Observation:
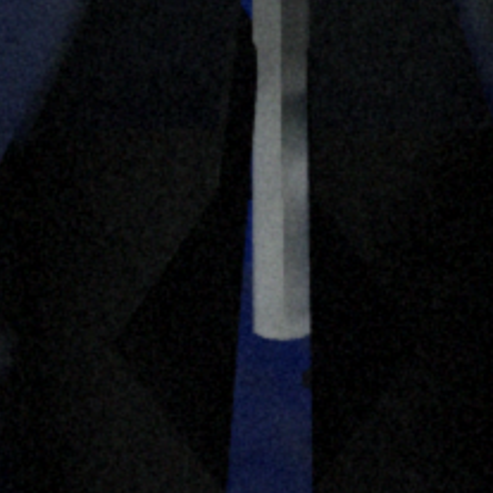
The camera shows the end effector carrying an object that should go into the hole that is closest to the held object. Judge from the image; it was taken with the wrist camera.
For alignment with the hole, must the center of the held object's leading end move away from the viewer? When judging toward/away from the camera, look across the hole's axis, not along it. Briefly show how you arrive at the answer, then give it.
Leading end at [283, 328], hole at [343, 377]
Gap along the axis ≈ 6.4 mm
Pushed straight in, it lands at [286, 404]
Its miss has a component of 24.8 px toward the viewer
Scale that way ≈ 5.54 px/mm
Offset = 24.8 / 5.54 = 4.5 mm
Final answer: yes

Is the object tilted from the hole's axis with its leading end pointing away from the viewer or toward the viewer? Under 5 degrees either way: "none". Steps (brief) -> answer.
Leading end at [283, 328]
20 mm back along its center line: [281, 83]
If it were straight, that would be at [275, 86]
The difference has a component of 3.9 px away from the viewer
At about 3.17 px/mm, that's 3.9 / 3.17 = 1.2 mm
Its back end leans asin(1.2 / 20) = 3° that way, so its leading end points toward the viewer
Final answer: none

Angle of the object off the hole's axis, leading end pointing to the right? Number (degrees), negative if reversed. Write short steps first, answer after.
Leading end at [283, 328]
20 mm back along its center line: [281, 83]
If it were straight, that would be at [275, 86]
The difference has a component of 6.3 px to the right
At about 12.45 px/mm, that's 6.3 / 12.45 = 0.5 mm
Its back end leans asin(0.5 / 20) = 1° that way, so its leading end points to the left
Final answer: -1
